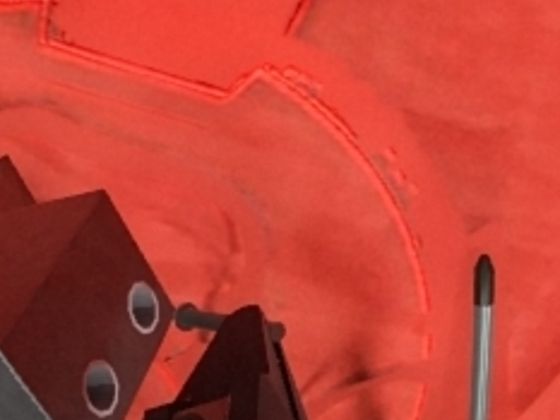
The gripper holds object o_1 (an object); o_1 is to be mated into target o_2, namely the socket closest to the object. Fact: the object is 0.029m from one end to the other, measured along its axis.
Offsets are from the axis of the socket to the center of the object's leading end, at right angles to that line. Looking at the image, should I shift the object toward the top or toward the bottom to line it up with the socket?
Shift it toward the top of the image.
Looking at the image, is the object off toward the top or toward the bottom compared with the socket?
It's off toward the bottom of the image.
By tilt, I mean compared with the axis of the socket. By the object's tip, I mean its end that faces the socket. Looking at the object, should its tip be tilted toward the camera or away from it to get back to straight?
toward
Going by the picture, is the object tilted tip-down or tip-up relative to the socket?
tip-up
